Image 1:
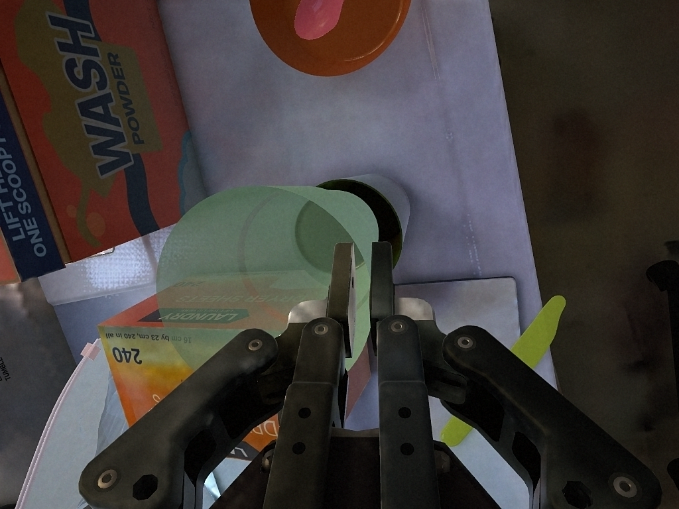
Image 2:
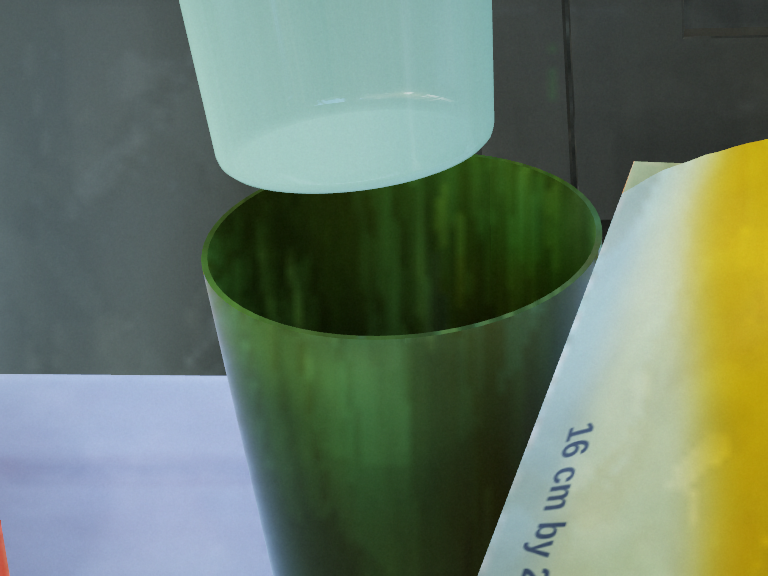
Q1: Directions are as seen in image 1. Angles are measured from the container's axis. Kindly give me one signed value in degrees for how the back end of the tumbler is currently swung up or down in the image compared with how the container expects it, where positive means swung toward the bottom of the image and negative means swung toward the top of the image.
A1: -4°
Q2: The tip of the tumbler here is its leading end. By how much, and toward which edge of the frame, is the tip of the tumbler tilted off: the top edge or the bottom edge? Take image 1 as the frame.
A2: 4° toward the bottom edge
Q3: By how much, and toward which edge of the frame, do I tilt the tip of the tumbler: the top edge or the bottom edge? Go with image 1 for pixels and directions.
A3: 4° toward the top edge
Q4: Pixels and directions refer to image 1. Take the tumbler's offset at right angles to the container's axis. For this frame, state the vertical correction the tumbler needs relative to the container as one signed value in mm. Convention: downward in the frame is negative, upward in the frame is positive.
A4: -7.6 mm
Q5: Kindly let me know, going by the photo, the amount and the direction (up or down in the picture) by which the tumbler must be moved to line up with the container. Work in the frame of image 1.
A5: Down, 7.6 mm
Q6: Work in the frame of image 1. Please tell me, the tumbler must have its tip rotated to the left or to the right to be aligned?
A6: To the right.
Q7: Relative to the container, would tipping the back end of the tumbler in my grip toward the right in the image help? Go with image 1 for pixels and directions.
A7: No
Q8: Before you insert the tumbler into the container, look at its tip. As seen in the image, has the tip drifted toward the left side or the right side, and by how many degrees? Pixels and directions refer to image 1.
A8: The left side, 5 degrees
